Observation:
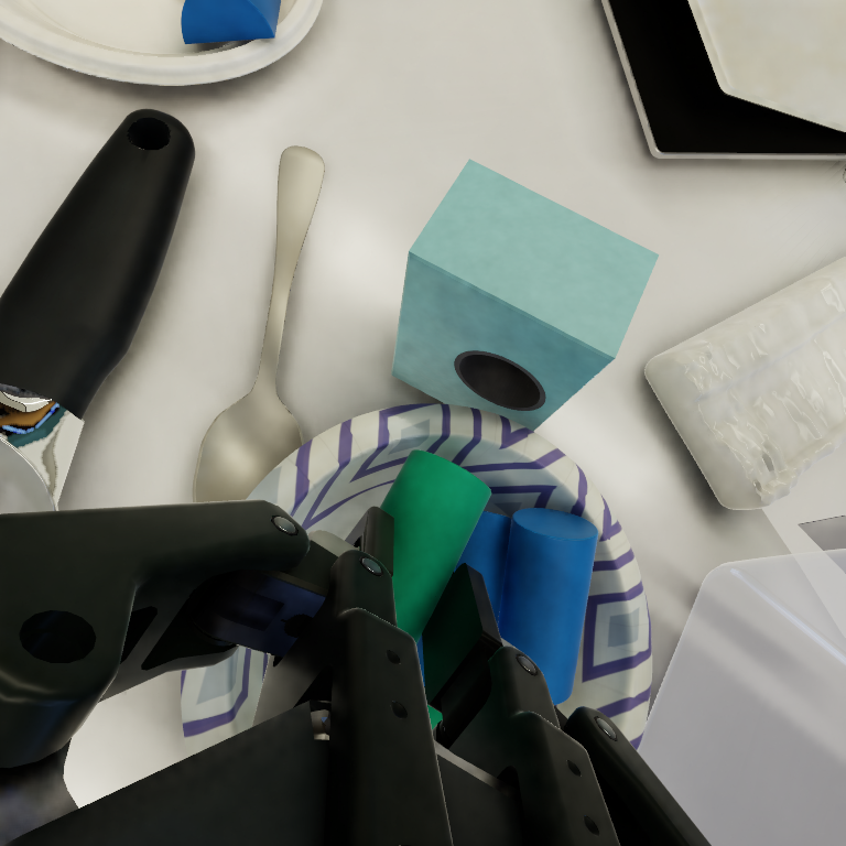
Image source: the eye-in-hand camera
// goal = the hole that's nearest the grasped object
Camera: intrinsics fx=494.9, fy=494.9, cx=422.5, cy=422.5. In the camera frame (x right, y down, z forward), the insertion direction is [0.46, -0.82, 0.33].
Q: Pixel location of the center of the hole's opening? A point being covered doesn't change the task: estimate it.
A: (498, 382)
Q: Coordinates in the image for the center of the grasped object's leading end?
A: (451, 471)
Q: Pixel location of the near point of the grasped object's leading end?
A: (455, 463)
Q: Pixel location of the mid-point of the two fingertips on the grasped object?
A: (406, 567)
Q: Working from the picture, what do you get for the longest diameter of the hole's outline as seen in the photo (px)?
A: 88
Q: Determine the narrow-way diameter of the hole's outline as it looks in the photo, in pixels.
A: 41
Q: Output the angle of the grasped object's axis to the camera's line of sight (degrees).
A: 79
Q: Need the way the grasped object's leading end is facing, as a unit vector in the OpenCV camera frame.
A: [0.47, -0.85, 0.25]
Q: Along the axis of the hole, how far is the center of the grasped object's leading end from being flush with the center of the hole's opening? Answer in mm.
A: 35.2 mm
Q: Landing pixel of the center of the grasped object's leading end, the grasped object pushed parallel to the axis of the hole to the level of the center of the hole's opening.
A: (497, 382)
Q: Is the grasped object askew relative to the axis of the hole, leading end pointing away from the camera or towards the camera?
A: Towards
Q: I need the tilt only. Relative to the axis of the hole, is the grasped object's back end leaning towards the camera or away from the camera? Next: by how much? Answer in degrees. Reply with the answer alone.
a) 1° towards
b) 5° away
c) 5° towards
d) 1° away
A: b
